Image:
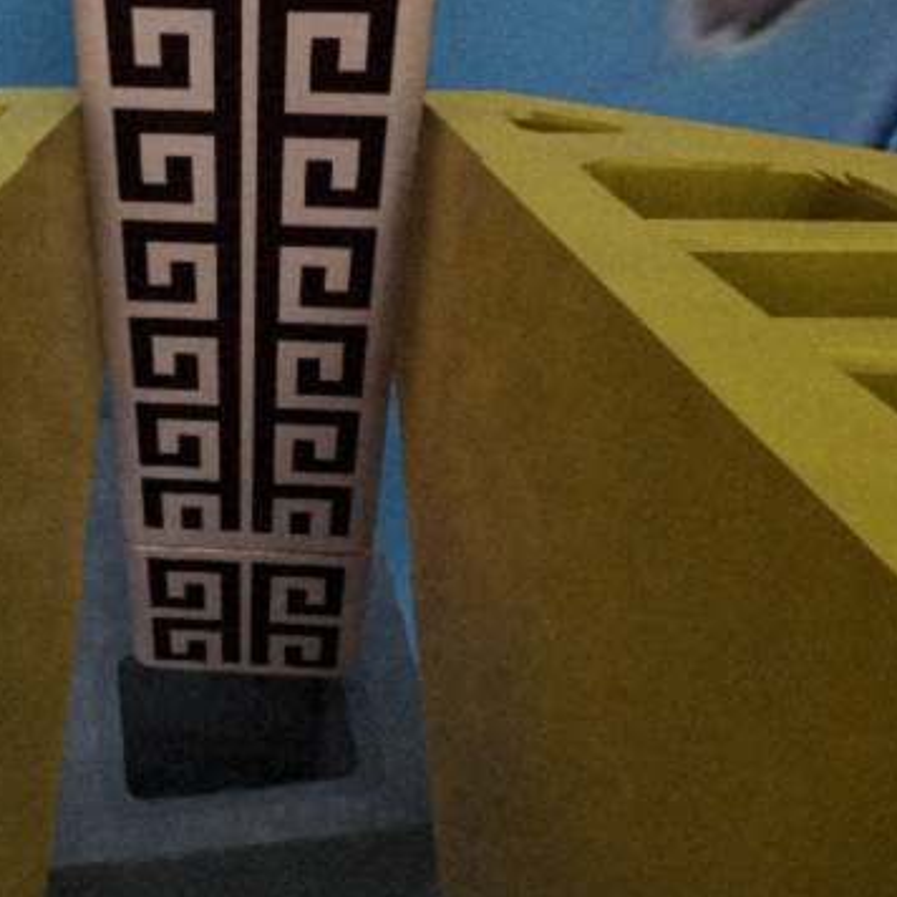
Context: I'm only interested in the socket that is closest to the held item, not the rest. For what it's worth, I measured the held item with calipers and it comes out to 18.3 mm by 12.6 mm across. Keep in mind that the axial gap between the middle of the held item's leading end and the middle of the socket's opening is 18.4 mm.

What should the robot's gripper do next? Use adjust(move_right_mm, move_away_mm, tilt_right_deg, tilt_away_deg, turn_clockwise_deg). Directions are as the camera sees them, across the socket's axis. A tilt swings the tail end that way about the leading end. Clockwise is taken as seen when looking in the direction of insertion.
adjust(-0.8, 2.3, 1, -1, -11)

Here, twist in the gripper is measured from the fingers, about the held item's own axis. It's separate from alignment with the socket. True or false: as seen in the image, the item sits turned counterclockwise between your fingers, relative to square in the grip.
False

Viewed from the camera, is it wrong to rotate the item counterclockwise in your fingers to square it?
No

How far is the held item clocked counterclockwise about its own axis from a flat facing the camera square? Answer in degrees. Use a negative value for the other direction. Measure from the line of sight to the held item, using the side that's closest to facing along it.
-3

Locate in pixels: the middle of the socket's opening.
[234, 713]

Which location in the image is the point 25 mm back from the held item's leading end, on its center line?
[248, 404]

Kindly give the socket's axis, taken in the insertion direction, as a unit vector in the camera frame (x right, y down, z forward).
[-0.01, 0.72, 0.70]

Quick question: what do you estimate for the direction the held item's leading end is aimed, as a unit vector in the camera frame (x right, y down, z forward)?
[0.01, 0.73, 0.68]

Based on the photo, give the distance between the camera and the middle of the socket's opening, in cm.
12.3 cm

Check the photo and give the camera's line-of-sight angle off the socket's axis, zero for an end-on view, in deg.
32

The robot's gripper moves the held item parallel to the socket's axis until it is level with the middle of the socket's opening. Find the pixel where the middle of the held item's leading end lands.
[242, 734]
